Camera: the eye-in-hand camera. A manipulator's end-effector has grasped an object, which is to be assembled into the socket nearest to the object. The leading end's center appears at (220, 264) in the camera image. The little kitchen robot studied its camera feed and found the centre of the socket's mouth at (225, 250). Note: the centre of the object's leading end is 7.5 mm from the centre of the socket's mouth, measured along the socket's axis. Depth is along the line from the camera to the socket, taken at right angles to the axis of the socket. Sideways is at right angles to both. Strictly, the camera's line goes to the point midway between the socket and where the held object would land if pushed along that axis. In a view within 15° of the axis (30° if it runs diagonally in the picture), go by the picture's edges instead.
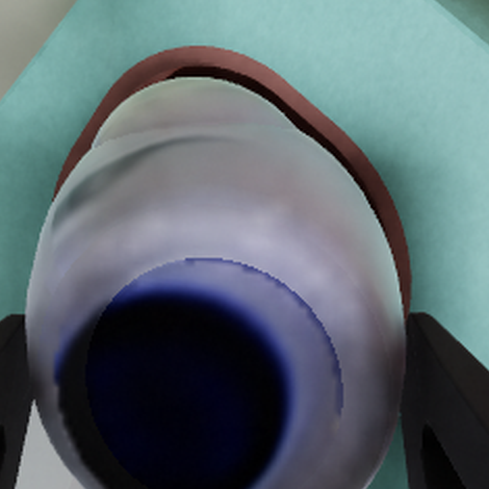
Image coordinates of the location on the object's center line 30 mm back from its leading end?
(217, 338)
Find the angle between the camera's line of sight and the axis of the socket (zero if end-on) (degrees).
21.2°
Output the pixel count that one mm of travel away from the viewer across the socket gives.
5.0
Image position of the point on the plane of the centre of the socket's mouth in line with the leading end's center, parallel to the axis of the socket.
(227, 251)
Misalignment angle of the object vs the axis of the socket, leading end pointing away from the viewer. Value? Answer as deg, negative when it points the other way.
4.9
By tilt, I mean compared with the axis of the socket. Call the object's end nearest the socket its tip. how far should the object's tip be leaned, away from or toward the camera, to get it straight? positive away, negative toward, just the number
-4.9°
